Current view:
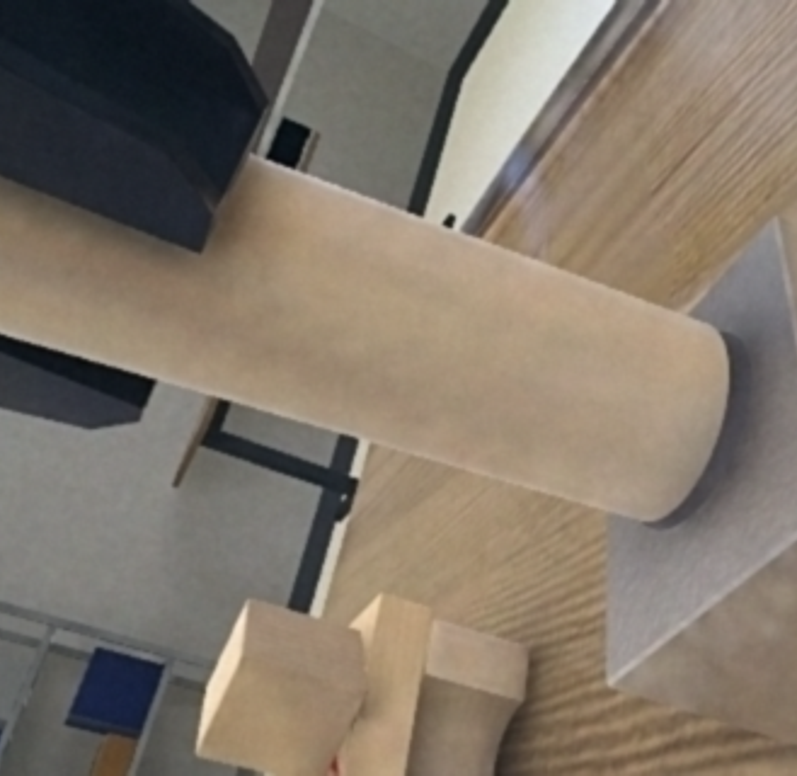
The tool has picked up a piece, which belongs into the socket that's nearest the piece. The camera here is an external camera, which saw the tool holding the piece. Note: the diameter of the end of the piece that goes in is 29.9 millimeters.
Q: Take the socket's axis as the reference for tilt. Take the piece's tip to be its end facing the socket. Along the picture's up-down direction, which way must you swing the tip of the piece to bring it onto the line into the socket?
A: Downward
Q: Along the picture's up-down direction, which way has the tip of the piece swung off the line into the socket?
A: Upward
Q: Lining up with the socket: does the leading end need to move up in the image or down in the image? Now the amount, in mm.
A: 0.2 mm down
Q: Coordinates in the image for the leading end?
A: [670, 421]
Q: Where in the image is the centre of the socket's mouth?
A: [686, 429]
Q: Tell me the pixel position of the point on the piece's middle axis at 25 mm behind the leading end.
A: [513, 368]
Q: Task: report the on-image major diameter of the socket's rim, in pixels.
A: 210
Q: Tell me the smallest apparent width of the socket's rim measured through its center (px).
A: 96
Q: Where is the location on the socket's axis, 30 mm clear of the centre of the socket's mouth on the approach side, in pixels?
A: [503, 353]
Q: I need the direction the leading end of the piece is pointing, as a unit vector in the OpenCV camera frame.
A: [0.90, 0.30, 0.32]
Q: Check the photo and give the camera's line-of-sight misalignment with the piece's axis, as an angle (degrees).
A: 64
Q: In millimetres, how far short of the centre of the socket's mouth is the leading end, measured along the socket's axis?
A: 3.1 mm
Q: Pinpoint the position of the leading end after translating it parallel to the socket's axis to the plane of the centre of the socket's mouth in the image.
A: [688, 428]
